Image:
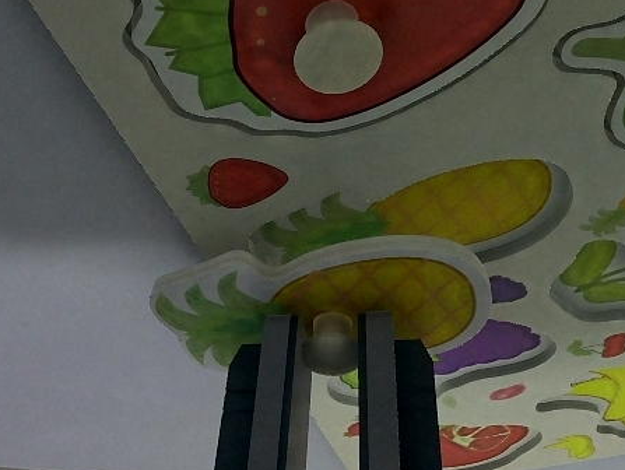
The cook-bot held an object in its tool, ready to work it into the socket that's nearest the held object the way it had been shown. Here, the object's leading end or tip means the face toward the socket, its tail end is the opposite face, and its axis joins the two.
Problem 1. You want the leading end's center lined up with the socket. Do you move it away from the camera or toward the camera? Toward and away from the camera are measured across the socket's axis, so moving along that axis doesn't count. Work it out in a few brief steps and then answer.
Leading end at (320, 302), socket at (410, 234)
Gap along the axis ≈ 17.6 mm
Pushed straight in, it lands at (311, 233)
Its miss has a component of 18.0 px toward the camera
Scale that way ≈ 2.61 px/mm
Offset = 18.0 / 2.61 = 6.9 mm
Answer: Away
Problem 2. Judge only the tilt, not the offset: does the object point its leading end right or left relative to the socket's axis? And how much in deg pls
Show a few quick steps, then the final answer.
Leading end at (320, 302)
10 mm back along its center line: (318, 342)
If it were straight, that would be at (325, 345)
The difference has a component of 6.1 px left
At about 5.03 px/mm, that's 6.1 / 5.03 = 1.2 mm
Its tail end leans asin(1.2 / 10) = 7° that way, so its leading end points right
Answer: Right, 7°
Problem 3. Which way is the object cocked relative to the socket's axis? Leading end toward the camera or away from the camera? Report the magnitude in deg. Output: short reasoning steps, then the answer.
If it were straight, the object would be seen about 60° from end-on
It's seen about 52° from end-on
Its tail end leans 60 - 52 = 8° toward the camera, so its leading end points away from the camera
Answer: Away, 8°
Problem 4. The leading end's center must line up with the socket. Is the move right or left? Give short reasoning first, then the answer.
Leading end at (320, 302), socket at (410, 234)
Gap along the axis ≈ 17.6 mm
Pushed straight in, it lands at (311, 233)
Its miss has a component of 96.9 px left
Scale that way ≈ 4.57 px/mm
Offset = 96.9 / 4.57 = 21.2 mm
Answer: Right
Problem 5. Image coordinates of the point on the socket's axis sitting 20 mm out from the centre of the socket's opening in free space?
(426, 311)
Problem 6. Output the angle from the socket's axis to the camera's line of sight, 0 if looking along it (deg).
56°
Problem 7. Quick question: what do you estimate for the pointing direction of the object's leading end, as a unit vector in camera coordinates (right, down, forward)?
[0.07, -0.79, 0.61]
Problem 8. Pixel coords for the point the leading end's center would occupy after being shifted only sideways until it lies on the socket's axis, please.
(424, 301)
